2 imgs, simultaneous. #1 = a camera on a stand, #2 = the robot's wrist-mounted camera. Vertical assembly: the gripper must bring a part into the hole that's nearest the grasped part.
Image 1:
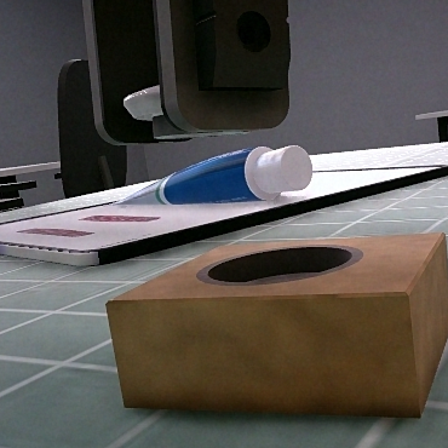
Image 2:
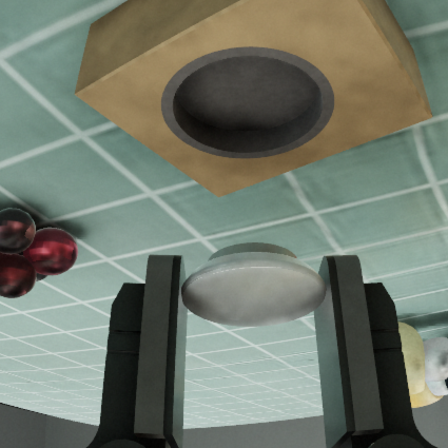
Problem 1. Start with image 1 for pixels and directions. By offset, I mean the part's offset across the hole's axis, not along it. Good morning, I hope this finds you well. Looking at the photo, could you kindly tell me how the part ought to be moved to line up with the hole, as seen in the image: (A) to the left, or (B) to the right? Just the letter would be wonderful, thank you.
B
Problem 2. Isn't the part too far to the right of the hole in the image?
No
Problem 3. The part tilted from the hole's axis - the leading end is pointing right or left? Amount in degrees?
left, 4 deg
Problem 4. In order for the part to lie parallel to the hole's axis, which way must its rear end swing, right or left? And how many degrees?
left, 4 deg
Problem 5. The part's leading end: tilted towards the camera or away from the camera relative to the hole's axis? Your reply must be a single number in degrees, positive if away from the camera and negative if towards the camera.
-3
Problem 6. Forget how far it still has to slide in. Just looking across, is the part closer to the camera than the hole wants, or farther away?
closer
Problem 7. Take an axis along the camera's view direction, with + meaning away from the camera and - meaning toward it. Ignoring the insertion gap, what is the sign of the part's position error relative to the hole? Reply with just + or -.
-
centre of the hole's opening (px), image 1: [280, 263]
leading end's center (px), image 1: [202, 135]
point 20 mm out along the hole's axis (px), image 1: [268, 173]
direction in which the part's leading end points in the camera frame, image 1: [0.06, 0.99, 0.12]
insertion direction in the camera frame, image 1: [0.12, 0.98, 0.18]
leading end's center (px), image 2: [252, 265]
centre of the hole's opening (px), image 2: [247, 109]
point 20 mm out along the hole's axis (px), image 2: [250, 188]
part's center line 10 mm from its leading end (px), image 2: [254, 309]
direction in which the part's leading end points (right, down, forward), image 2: [-0.04, -0.79, 0.61]
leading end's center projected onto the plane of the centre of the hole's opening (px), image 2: [248, 149]
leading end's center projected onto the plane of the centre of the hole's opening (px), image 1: [223, 278]
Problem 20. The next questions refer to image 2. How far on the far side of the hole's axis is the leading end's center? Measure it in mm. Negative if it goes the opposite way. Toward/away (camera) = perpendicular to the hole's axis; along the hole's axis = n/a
14.8
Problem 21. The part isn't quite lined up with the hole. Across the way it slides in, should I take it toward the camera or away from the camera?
toward
